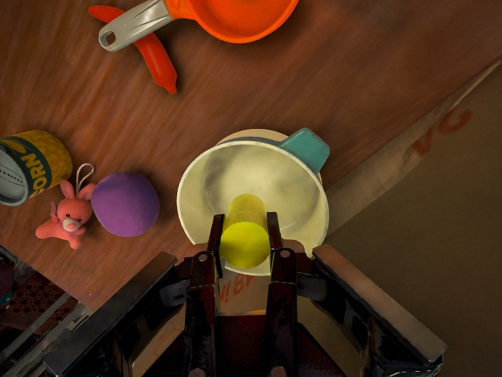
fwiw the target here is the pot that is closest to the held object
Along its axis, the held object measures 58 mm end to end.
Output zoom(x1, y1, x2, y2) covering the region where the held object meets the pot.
zoom(110, 30, 370, 290)
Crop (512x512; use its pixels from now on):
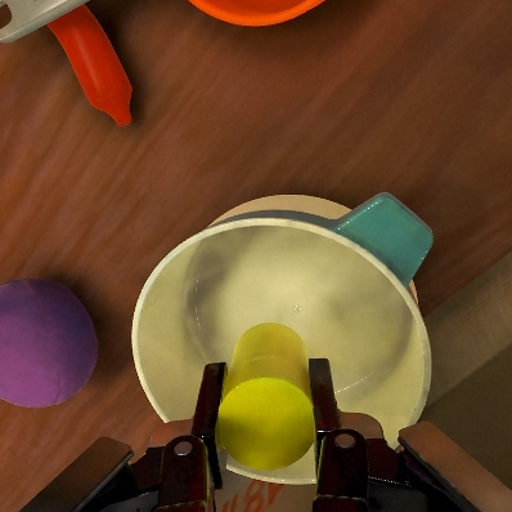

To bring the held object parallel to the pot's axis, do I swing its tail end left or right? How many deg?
left, 6°

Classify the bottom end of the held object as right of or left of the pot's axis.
left

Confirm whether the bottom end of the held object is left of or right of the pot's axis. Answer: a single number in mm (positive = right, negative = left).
-2.8

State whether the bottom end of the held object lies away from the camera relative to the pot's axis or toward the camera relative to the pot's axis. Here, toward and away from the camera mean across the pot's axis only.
toward

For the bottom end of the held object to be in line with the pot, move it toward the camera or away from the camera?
away

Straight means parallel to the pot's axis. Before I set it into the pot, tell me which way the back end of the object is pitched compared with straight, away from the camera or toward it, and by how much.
Toward the camera by 14°

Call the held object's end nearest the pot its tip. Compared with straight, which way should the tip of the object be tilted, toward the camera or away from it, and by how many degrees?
Toward the camera, 14°
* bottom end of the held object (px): (270, 357)
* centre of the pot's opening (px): (274, 367)
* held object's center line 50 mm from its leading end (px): (266, 412)
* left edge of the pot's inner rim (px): (139, 315)
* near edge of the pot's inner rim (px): (325, 236)
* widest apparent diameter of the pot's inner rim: 294 px
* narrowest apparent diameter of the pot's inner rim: 247 px
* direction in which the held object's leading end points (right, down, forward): [0.01, -0.25, 0.97]
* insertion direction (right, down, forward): [0.19, -0.42, 0.89]
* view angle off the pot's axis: 33°
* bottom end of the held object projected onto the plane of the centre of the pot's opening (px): (272, 352)
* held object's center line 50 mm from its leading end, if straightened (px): (238, 438)
